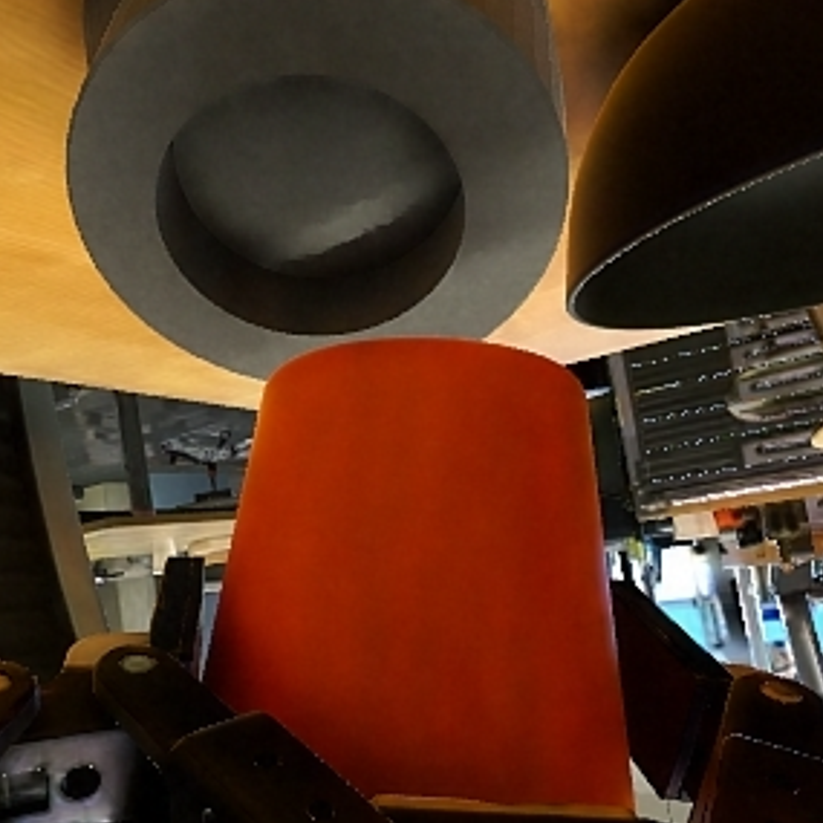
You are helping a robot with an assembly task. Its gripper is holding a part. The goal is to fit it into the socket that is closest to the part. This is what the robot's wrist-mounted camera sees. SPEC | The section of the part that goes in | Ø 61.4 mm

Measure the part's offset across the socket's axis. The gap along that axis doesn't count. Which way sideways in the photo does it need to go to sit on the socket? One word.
left
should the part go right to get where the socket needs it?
no
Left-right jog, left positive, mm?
25.6 mm
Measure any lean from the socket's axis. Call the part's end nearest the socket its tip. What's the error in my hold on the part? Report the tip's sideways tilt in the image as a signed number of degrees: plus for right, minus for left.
-3°
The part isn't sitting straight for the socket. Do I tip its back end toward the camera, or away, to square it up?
Toward
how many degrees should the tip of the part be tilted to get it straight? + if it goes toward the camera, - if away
-26°
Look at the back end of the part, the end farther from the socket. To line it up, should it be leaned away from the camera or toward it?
Toward it
